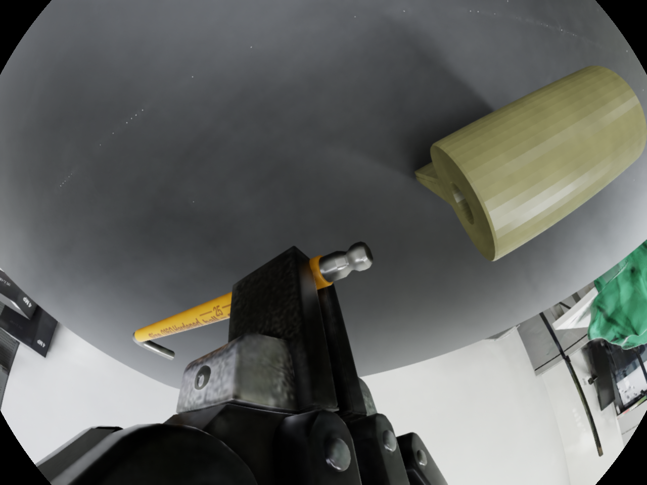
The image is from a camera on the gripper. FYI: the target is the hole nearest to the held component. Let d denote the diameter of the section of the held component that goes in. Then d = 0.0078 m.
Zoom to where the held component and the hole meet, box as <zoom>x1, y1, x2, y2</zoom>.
<zoom>260, 80, 490, 310</zoom>
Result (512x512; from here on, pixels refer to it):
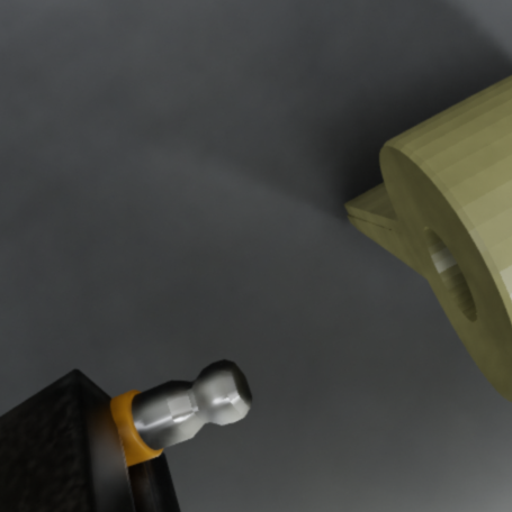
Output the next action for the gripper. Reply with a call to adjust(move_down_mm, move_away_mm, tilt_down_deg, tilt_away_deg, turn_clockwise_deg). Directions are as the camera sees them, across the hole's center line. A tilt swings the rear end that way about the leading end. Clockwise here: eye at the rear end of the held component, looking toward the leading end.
adjust(0.0, 3.3, 5, -4, 0)
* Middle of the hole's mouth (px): (450, 274)
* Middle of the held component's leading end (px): (243, 384)
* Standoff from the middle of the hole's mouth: 23.9 mm
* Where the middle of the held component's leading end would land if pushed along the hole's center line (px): (456, 270)
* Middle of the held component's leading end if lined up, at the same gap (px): (249, 381)
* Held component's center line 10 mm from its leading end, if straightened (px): (159, 426)
